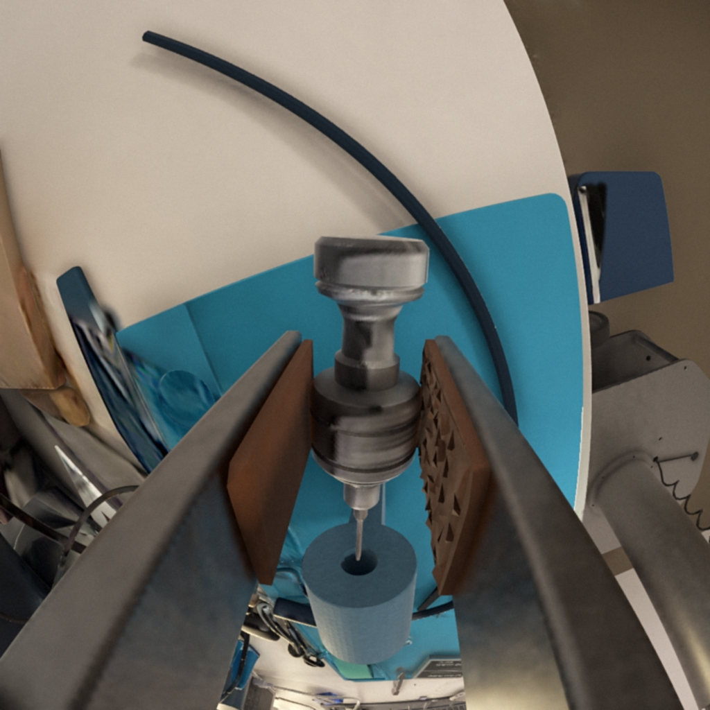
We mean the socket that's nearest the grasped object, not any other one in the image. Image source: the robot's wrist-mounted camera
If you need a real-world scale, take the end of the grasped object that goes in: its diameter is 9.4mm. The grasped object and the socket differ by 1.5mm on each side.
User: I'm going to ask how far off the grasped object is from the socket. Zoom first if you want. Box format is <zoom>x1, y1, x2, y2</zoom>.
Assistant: <zoom>280, 450, 450, 620</zoom>
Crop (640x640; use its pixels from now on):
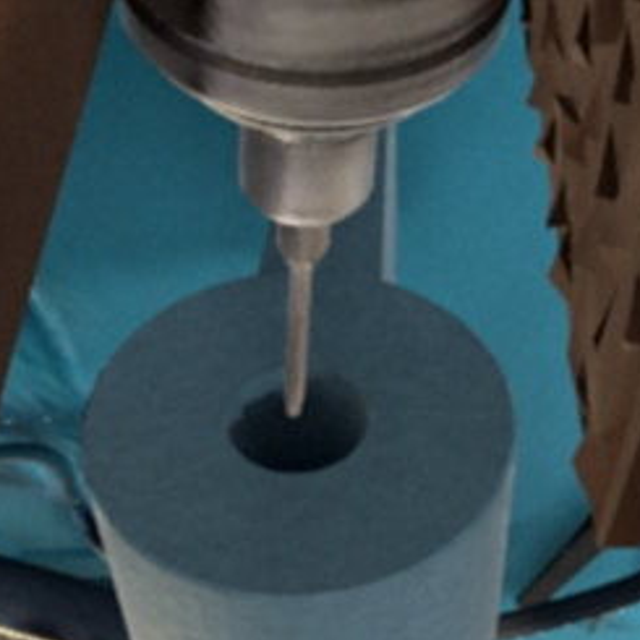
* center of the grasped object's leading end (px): [293, 413]
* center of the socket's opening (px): [297, 418]
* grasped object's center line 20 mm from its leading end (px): [302, 251]
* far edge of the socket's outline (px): [293, 365]
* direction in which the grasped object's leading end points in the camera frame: [-0.03, 0.94, 0.35]
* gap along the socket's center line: 5.1 mm
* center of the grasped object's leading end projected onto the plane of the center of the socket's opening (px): [296, 448]
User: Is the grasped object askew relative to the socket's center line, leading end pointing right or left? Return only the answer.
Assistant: left
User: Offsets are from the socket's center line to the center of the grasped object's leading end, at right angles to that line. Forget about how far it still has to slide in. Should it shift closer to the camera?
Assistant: No
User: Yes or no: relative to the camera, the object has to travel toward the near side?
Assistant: No
